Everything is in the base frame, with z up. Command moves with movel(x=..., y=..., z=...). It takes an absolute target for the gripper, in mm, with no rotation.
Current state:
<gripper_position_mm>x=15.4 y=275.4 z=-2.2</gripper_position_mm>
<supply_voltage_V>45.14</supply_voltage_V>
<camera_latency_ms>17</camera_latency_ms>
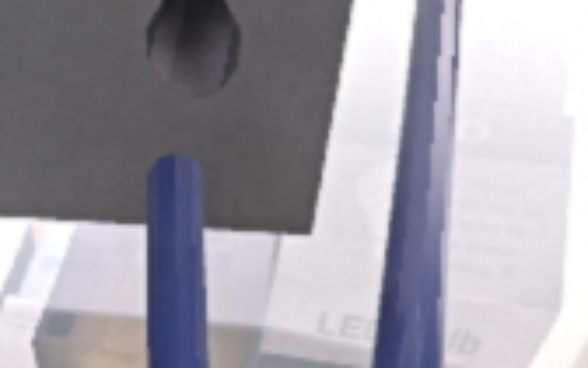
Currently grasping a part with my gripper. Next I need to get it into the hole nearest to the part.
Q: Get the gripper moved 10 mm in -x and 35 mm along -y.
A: movel(x=5.4, y=240.4, z=-2.2)
